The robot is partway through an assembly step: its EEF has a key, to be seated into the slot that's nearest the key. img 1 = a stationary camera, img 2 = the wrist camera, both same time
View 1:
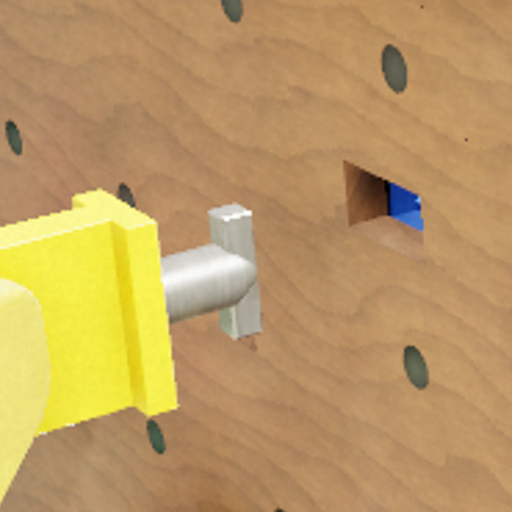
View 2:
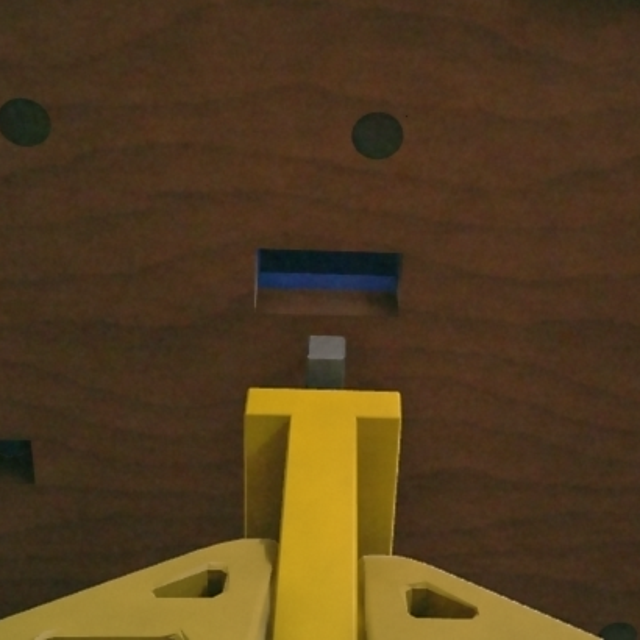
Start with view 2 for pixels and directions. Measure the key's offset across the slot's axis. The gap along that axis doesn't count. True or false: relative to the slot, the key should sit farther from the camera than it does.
False
